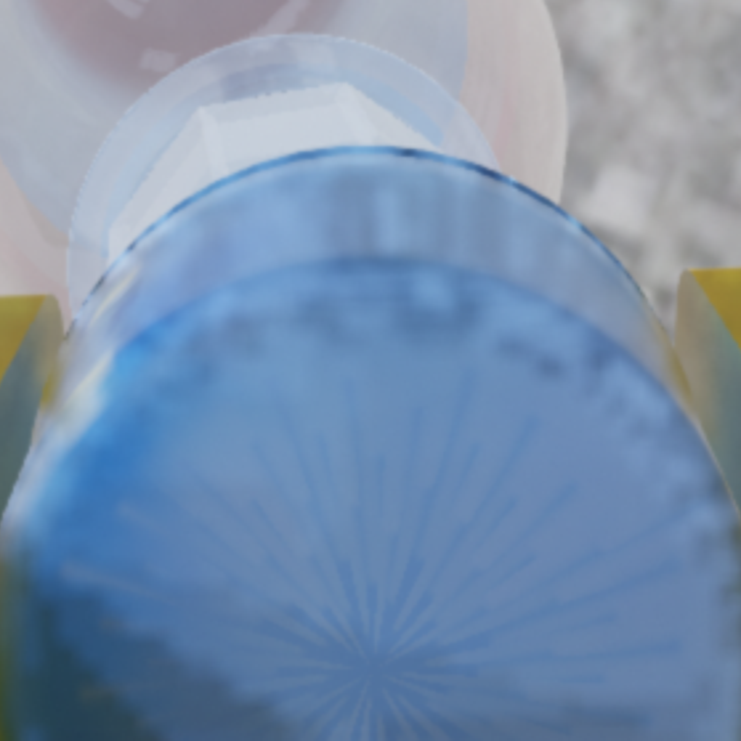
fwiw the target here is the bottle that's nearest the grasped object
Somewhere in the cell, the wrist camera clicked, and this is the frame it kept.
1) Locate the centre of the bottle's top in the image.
(323,353)
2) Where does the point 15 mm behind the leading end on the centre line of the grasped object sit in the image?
(371,619)
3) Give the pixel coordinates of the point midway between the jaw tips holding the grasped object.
(361,358)
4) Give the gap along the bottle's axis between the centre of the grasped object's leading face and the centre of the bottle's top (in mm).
21 mm
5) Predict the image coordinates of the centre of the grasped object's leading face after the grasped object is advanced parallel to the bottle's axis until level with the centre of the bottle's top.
(319,323)
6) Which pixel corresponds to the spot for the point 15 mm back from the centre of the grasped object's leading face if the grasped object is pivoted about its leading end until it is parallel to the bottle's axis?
(416,623)
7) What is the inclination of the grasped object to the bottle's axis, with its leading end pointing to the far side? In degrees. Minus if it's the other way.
3
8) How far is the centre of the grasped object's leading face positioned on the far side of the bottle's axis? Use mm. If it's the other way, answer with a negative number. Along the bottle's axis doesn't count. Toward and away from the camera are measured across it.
-2
